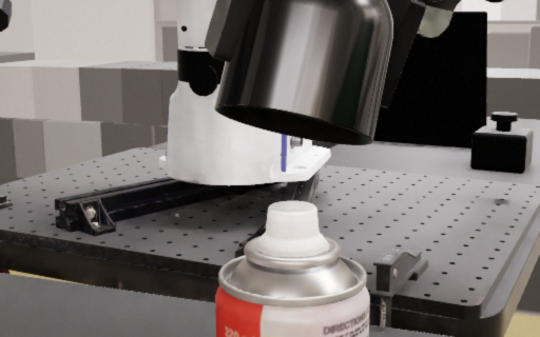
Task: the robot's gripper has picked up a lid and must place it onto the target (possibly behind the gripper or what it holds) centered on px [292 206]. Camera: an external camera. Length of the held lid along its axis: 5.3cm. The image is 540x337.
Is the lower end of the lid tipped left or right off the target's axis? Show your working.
Lower end at (293, 126)
30 mm back along its center line: (312, 38)
If it were straight, that would be at (292, 33)
The difference has a component of 19.4 px right
At about 3.08 px/mm, that's 19.4 / 3.08 = 6.3 mm
Its top leans asin(6.3 / 30) = 12° that way, so its lower end points left
Answer: Left
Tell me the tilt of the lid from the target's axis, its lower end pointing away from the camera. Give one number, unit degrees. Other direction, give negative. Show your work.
If it were straight, the lid would be seen about 81° from end-on
It's seen about 98° from end-on
Its top leans 98 - 81 = 17° away from the camera, so its lower end points towards the camera
Answer: -17
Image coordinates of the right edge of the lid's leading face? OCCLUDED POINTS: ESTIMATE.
(372, 143)
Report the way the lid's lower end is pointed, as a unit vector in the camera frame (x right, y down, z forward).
[-0.21, 0.97, -0.08]
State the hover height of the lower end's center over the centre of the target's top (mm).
26.8 mm
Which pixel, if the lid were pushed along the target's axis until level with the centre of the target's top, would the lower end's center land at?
(293, 205)
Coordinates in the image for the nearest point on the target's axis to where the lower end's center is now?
(292, 126)
